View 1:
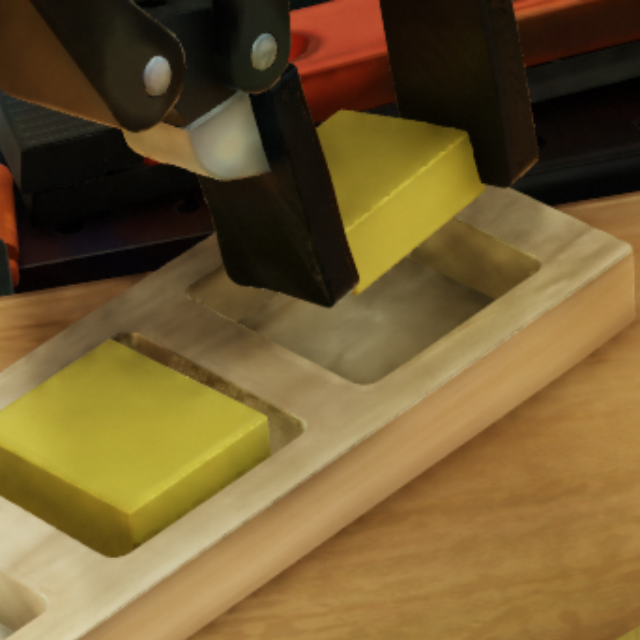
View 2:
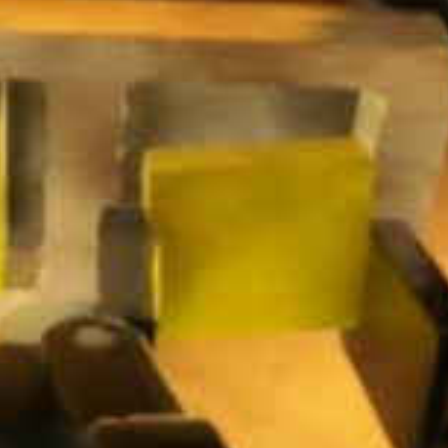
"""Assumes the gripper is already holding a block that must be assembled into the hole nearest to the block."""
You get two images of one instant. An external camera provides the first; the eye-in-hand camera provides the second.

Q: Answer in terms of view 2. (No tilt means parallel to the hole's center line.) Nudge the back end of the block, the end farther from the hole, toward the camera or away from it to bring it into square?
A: Away from it
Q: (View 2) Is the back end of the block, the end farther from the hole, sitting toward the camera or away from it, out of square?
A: Toward the camera
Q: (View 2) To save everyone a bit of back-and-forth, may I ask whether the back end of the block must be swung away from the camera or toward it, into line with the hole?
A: Away
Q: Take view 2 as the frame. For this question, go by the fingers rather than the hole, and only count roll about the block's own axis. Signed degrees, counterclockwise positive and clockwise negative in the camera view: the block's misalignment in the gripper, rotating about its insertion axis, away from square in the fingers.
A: 7°
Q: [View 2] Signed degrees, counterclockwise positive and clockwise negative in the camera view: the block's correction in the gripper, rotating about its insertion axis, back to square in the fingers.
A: -7°
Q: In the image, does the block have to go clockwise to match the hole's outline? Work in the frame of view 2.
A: Yes.
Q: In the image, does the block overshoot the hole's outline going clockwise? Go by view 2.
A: No.
